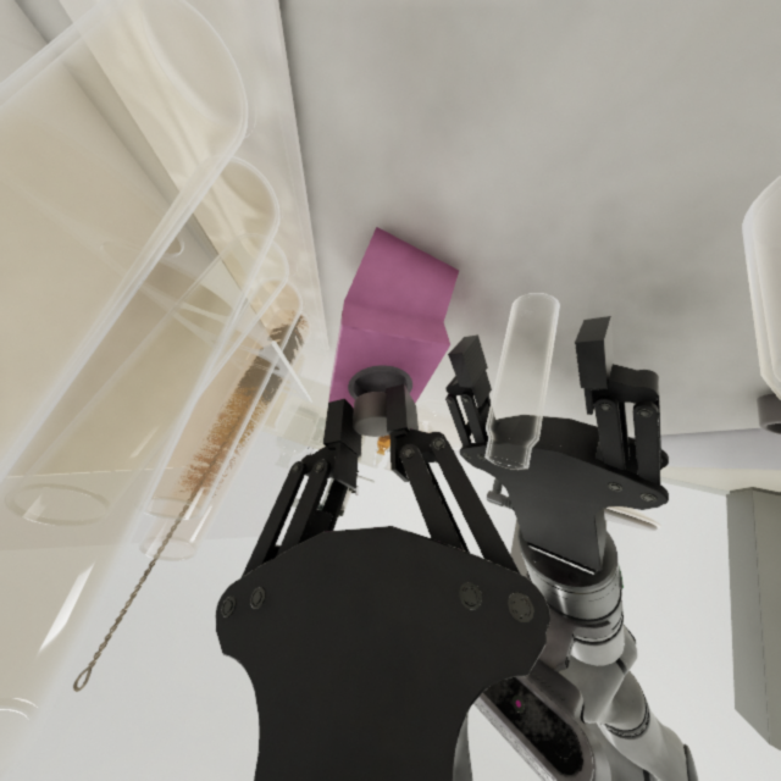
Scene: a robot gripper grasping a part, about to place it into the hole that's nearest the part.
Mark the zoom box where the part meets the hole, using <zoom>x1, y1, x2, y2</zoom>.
<zoom>300, 350, 430, 480</zoom>
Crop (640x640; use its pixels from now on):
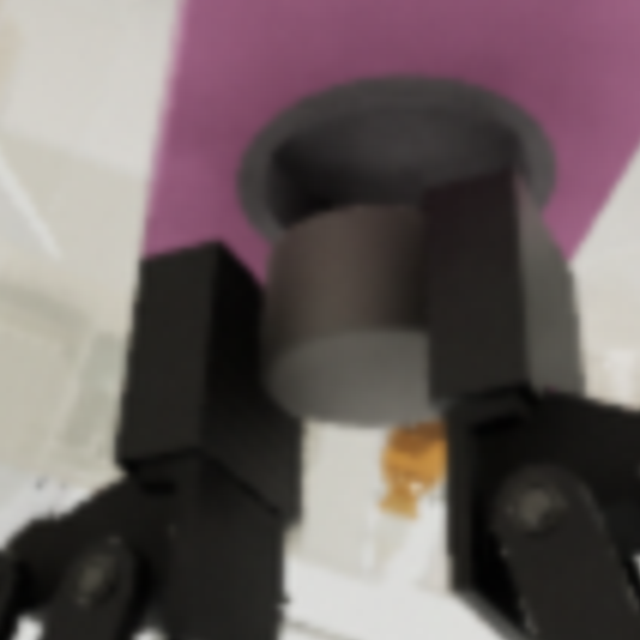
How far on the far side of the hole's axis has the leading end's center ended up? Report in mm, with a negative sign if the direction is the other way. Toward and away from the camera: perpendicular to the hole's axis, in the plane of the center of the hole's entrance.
+0.1
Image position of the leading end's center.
[376, 263]
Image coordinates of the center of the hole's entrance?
[398, 186]
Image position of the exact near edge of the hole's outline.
[394, 94]
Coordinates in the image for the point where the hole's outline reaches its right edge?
[532, 180]
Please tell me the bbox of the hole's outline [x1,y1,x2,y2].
[263, 94, 530, 265]
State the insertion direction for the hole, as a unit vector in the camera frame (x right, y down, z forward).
[-0.07, -0.78, 0.62]
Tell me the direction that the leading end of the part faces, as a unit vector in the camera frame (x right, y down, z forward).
[-0.04, -0.83, 0.56]
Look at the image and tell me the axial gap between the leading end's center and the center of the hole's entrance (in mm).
8.8 mm
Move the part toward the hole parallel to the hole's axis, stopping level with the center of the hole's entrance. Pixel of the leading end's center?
[373, 188]
